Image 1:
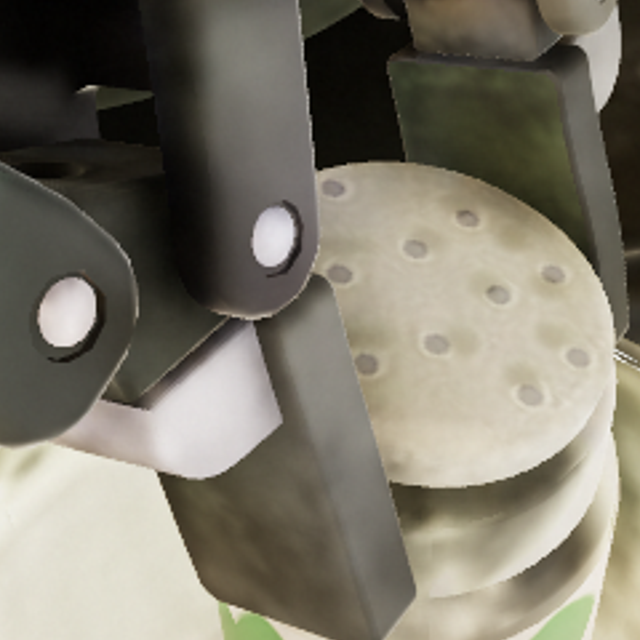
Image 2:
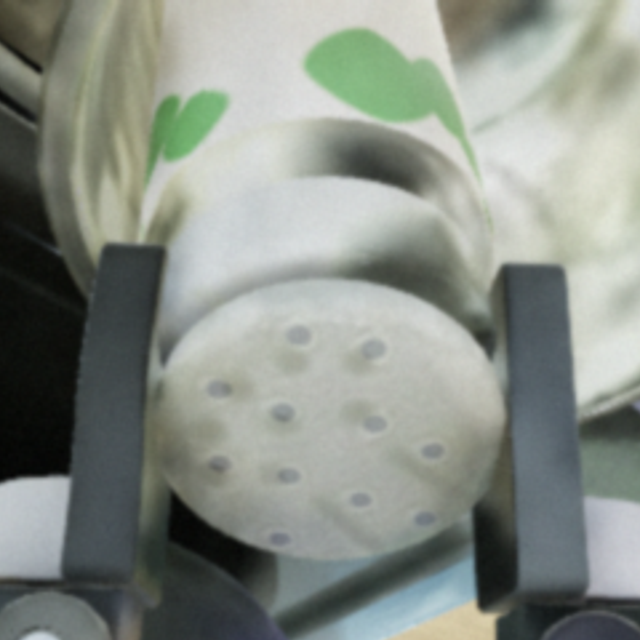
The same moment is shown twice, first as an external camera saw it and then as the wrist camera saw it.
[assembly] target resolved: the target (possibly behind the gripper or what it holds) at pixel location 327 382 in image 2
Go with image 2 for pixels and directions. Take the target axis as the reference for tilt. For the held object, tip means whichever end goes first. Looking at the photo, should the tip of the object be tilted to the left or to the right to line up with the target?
To the left.

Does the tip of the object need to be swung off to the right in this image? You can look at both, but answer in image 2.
No.

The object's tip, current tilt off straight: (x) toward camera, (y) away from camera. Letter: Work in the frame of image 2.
y

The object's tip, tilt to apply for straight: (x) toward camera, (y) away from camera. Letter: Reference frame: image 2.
x

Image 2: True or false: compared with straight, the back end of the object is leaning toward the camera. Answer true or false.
true
